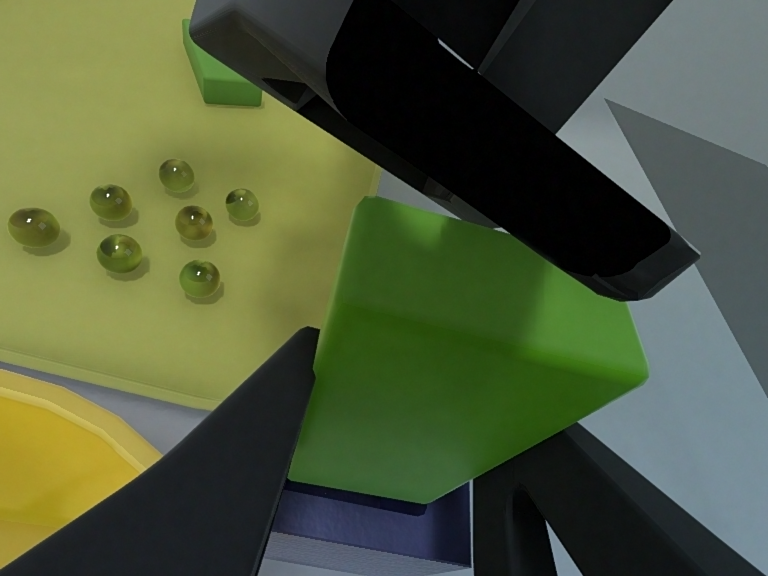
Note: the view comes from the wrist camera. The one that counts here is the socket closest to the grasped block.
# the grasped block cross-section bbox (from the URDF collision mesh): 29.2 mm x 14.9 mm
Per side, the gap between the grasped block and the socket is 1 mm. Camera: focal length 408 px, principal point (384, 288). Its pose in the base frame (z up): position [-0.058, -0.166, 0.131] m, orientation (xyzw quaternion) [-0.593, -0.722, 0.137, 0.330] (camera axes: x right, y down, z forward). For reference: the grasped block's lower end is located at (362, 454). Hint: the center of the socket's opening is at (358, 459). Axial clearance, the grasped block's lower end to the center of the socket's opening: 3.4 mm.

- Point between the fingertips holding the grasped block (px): (405, 381)
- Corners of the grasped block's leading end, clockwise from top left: (299, 405), (431, 432), (429, 506), (281, 480)
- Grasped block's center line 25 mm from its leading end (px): (398, 408)
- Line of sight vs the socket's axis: 21°
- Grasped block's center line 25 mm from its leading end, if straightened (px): (406, 408)
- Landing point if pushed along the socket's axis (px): (358, 459)
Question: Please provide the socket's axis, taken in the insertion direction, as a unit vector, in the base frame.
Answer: [0.00, 0.00, -1.00]
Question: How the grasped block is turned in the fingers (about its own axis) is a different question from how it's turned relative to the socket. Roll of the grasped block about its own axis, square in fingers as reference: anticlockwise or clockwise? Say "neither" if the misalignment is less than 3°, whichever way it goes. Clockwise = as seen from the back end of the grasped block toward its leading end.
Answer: neither
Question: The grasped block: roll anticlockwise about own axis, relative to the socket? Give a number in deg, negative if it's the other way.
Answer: 1
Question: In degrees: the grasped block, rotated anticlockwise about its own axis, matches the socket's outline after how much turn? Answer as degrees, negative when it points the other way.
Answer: -1
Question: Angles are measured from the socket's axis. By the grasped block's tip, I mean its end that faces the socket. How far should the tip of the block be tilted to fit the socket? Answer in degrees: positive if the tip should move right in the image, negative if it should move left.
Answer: -3°
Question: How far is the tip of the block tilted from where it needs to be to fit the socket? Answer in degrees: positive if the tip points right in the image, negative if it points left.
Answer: +3°
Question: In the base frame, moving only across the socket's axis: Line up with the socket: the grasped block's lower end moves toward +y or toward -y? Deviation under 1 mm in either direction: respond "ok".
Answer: ok
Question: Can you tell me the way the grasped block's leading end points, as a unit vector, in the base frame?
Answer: [-0.01, 0.05, -1.00]
